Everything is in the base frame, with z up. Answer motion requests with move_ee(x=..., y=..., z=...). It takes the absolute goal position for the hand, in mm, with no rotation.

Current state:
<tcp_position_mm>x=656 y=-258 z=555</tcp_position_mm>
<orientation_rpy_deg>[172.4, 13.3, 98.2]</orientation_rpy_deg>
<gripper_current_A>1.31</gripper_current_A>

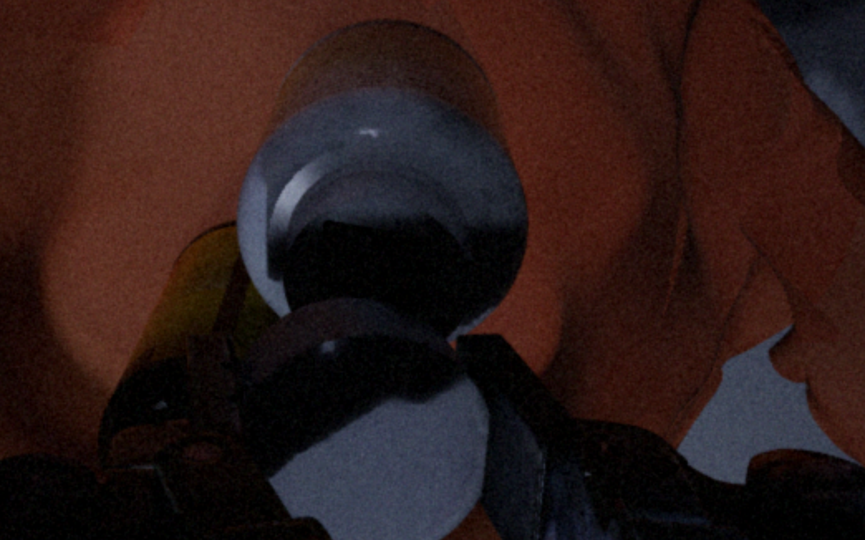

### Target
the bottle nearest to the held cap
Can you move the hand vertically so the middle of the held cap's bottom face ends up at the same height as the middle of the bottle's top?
move_ee(x=656, y=-258, z=537)

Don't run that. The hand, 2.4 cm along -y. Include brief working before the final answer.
Now at x=656 y=-258 z=555
Move by x=0 y=-24 z=0
x: 656 + 0 = 656
y: -258 - 24 = -282
z: 555 + 0 = 555
So: move_ee(x=656, y=-282, z=555)
